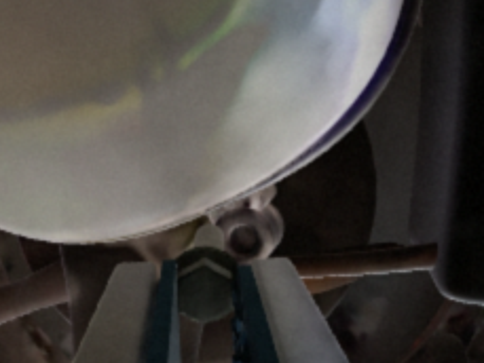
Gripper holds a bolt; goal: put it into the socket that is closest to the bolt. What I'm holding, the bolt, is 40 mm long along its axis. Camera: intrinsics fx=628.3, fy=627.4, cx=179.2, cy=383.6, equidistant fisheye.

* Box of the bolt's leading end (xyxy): [195, 222, 224, 251]
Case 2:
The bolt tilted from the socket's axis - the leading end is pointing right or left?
Left
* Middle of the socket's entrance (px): [241, 239]
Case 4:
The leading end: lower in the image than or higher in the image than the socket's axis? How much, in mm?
Higher, 3.2 mm
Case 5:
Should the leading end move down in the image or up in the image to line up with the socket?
Down
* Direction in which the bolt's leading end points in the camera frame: [0.07, -0.43, 0.90]
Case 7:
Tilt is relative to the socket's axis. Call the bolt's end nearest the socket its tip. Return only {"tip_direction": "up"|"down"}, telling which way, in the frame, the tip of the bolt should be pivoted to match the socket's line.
{"tip_direction": "down"}
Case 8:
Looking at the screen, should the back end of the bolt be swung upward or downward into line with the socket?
upward
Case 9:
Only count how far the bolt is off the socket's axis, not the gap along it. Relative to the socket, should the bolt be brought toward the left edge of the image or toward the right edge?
It should be brought toward the right edge.
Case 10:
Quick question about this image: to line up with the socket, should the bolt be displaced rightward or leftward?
It should be displaced rightward.
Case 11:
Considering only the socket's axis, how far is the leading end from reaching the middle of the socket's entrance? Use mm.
Hard to tell from nearly end-on: about 13 to 29 mm. A look from the side would settle it.
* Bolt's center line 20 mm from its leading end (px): [207, 261]
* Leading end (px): [209, 237]
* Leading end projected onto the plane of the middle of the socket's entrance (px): [227, 225]
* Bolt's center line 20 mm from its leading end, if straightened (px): [186, 252]
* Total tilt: 11 degrees
